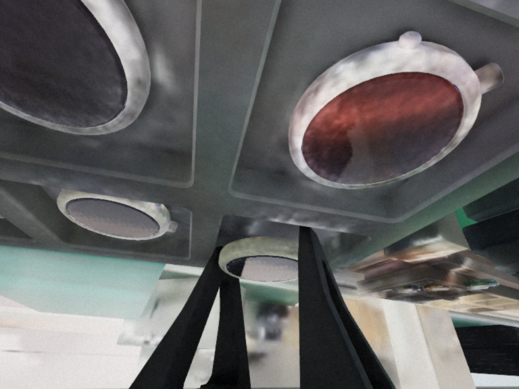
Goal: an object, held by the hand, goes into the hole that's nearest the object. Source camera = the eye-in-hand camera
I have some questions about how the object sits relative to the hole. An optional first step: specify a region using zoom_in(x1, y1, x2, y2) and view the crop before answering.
zoom_in(130, 80, 430, 380)
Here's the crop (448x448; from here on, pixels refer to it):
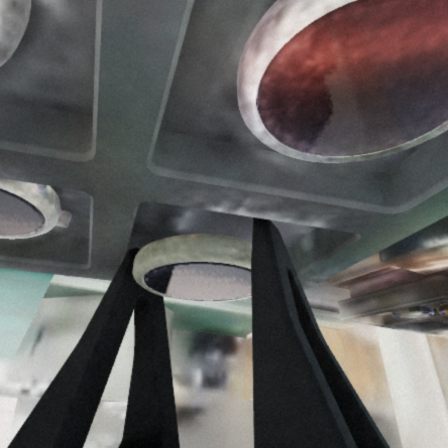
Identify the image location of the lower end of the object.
(204, 259)
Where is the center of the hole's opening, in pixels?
(223, 257)
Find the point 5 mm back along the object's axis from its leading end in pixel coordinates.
(204, 274)
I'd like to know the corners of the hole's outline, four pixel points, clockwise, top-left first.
(138, 200), (366, 235), (273, 291), (118, 273)
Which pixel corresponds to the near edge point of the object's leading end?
(203, 229)
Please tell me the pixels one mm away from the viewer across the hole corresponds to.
1.1
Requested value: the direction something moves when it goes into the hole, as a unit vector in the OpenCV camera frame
[0.04, -0.83, 0.56]
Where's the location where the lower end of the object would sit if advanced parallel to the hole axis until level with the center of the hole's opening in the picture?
(204, 253)
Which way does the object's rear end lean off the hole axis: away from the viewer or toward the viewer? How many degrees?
toward, 1.0 degrees
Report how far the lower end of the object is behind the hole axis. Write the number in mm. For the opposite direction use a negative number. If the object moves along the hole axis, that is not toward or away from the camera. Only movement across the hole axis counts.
-3.3
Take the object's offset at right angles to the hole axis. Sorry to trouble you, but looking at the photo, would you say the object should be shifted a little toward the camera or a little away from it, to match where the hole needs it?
away
